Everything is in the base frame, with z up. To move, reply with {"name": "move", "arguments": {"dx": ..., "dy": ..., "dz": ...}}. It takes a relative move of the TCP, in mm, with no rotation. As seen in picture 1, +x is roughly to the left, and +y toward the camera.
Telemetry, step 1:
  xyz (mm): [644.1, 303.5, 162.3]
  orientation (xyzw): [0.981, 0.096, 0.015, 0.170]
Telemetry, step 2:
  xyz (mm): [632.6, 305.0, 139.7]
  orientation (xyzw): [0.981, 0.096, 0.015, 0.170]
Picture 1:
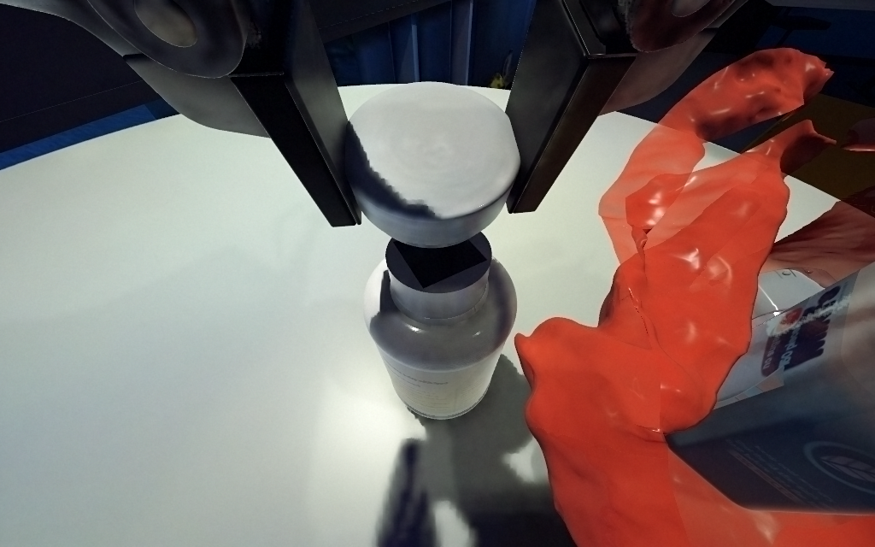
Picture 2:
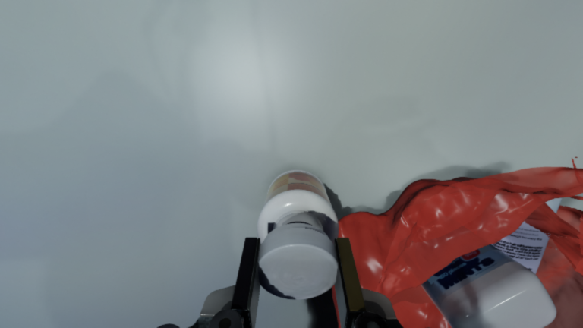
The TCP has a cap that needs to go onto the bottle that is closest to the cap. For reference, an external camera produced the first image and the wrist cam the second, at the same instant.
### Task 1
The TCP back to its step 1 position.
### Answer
{"name": "move", "arguments": {"dx": 11.5, "dy": -1.5, "dz": 22.6}}
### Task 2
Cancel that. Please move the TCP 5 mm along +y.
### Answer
{"name": "move", "arguments": {"dx": 0.0, "dy": 5.0, "dz": 0.0}}
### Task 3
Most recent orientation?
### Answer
[0.981, 0.096, 0.015, 0.170]
